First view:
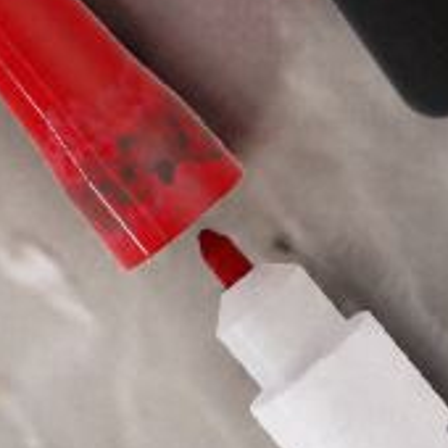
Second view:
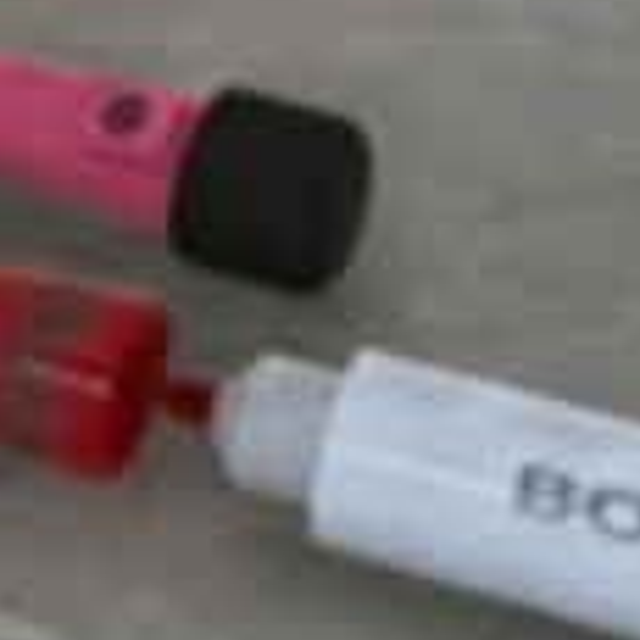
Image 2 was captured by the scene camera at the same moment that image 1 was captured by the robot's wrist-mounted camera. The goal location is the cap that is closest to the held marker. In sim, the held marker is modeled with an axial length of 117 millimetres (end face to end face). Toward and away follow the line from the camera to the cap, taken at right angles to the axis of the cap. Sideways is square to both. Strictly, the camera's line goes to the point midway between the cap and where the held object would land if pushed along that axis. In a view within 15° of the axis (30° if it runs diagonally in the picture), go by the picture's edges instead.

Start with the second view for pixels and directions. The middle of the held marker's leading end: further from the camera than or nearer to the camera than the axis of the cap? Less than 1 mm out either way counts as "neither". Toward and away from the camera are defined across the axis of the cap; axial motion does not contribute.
neither

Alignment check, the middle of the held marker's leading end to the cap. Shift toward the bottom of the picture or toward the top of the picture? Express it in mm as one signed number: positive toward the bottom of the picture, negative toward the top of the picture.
0.6

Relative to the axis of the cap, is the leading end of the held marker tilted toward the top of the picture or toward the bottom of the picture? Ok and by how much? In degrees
down, 2 deg

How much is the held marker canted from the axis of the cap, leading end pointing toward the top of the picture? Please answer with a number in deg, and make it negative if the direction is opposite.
-2
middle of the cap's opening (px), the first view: (186, 222)
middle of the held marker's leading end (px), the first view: (200, 230)
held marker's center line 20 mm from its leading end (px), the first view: (343, 402)
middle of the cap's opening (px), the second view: (136, 394)
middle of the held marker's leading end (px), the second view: (155, 391)
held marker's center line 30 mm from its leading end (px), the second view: (534, 499)
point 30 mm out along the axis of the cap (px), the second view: (512, 514)
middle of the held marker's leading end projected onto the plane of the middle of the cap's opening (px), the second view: (140, 387)
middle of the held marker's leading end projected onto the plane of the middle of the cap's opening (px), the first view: (191, 219)

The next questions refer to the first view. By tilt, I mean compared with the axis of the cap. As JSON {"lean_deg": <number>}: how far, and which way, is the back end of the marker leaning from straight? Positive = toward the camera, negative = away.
{"lean_deg": 2}
